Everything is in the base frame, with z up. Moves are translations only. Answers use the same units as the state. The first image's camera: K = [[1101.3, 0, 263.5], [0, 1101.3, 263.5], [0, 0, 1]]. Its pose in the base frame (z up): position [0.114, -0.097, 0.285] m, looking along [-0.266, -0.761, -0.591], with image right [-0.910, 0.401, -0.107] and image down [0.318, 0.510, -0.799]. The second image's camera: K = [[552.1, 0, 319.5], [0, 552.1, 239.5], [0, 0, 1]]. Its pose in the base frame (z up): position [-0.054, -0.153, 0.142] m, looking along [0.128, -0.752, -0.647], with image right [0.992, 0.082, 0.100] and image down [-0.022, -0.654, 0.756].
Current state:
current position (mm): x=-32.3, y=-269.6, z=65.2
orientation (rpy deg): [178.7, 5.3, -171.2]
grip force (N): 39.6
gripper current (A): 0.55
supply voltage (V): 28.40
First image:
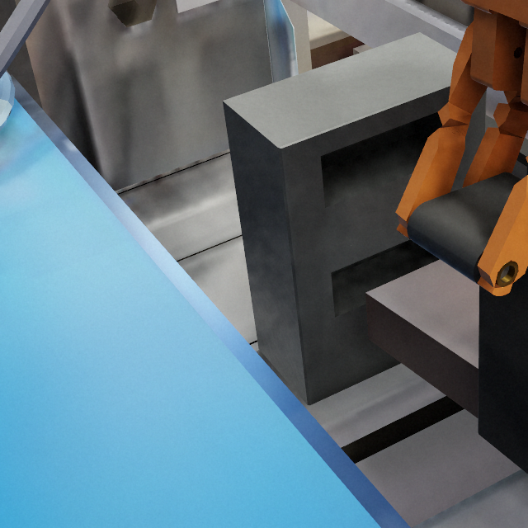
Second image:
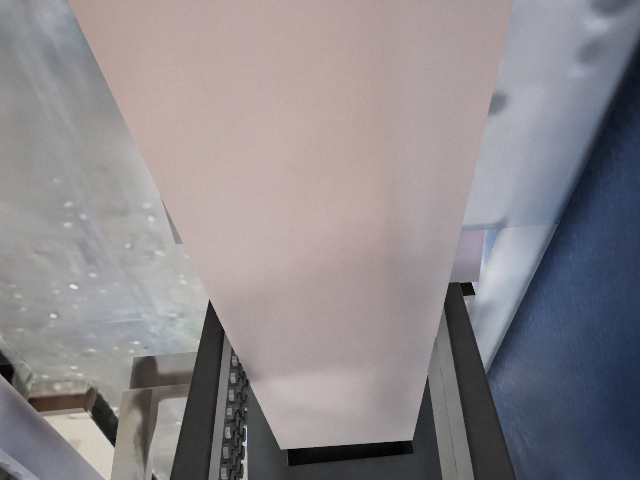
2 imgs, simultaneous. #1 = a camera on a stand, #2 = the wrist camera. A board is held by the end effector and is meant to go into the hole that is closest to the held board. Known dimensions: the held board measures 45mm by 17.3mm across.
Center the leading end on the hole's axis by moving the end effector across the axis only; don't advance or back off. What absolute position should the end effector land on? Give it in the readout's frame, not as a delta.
x=-30.5, y=-269.5, z=65.2
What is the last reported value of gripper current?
0.55 A
